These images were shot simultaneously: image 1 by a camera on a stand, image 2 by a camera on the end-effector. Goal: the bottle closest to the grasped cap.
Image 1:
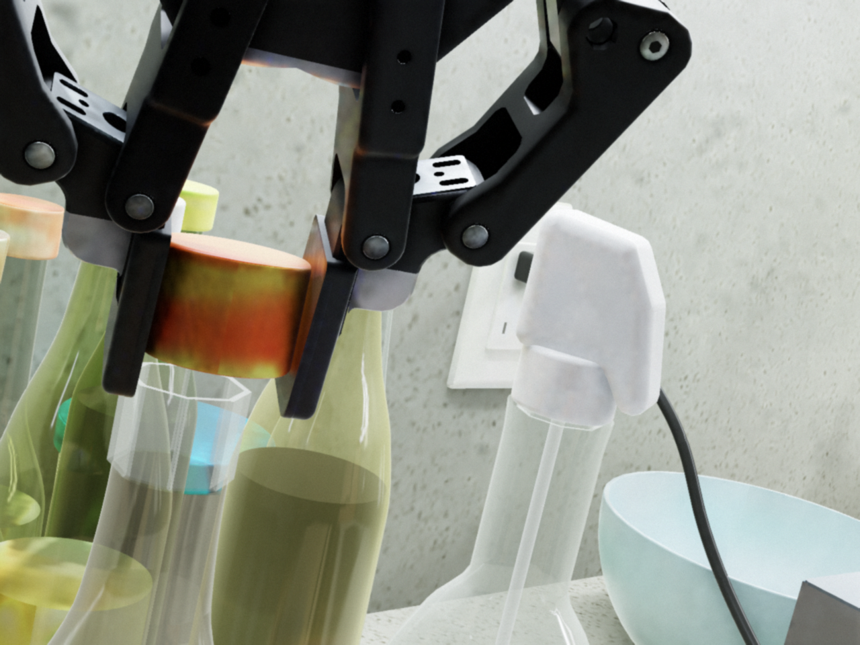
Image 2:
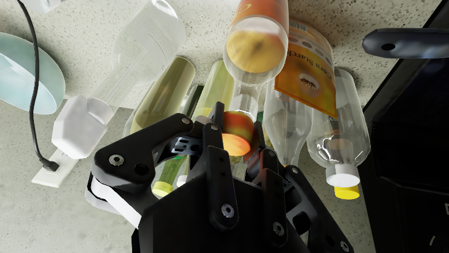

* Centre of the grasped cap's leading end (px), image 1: [214, 359]
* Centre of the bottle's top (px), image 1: [188, 381]
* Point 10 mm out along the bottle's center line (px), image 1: [197, 333]
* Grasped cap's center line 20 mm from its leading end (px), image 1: [232, 262]
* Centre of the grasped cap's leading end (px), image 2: [235, 122]
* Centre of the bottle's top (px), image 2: [240, 120]
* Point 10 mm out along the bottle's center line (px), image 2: [239, 129]
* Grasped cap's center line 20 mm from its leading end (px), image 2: [230, 142]
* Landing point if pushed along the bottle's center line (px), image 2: [236, 117]
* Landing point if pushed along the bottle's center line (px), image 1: [209, 384]
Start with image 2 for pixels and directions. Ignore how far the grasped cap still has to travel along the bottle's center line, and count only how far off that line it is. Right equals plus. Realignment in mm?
3.9 mm
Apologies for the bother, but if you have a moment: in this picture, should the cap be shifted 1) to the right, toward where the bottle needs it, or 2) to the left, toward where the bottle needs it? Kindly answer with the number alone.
1
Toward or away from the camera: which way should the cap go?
Away from the camera
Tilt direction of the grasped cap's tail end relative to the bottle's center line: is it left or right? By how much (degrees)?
Left, 0.9°
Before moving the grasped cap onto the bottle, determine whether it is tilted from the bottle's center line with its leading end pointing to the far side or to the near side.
Near side
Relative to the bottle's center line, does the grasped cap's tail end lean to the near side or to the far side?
Far side
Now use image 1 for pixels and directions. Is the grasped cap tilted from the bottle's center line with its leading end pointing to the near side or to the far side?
Near side
